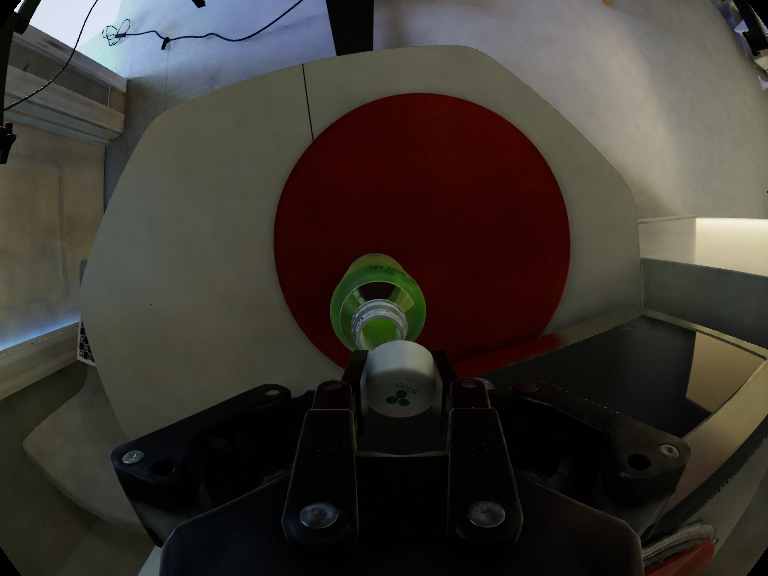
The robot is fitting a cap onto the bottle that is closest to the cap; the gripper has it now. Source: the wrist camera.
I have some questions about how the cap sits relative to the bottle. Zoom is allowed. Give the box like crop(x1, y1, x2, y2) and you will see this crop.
crop(300, 290, 440, 430)
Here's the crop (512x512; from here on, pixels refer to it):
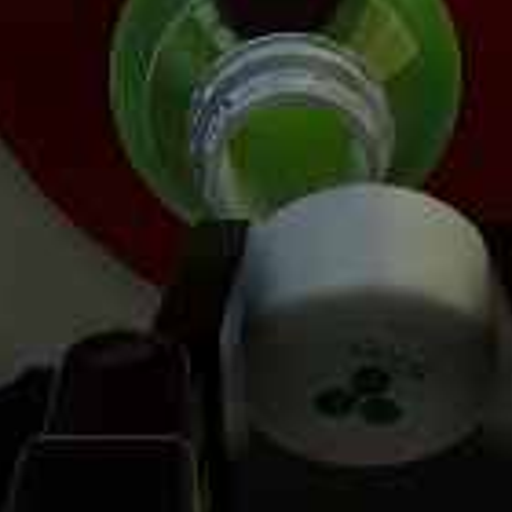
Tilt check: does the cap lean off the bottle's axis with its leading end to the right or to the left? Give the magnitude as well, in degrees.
right, 7 degrees
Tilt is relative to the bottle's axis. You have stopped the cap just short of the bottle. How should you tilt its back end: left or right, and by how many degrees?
Right, 7°
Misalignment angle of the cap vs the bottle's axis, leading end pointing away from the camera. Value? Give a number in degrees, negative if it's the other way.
-18
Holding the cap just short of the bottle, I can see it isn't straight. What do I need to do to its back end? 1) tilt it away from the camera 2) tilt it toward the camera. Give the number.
2
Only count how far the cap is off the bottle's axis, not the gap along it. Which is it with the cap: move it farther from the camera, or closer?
Move it closer to the camera, 4.9 mm.
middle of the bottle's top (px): (293, 176)
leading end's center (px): (366, 278)
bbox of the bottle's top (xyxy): [206, 91, 381, 257]
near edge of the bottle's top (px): (279, 90)
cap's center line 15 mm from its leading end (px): (367, 370)
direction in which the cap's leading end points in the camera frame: [0.03, -0.47, 0.88]
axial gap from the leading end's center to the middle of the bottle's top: 28.2 mm
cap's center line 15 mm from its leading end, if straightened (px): (378, 333)
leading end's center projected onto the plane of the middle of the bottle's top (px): (348, 200)
